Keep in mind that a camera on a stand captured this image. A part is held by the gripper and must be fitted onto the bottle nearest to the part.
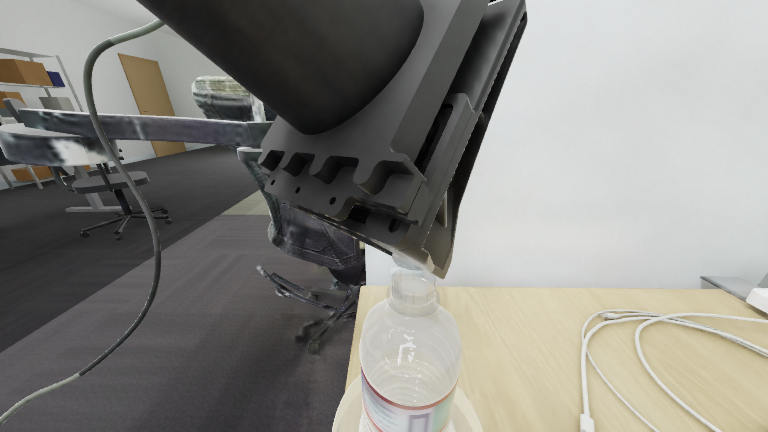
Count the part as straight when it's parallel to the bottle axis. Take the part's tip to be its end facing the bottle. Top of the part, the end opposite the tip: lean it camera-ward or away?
Camera-ward
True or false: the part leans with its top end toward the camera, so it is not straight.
False
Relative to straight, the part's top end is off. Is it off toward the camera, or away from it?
away
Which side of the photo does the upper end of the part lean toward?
The left.
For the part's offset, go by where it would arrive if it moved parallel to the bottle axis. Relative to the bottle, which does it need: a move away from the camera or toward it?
toward
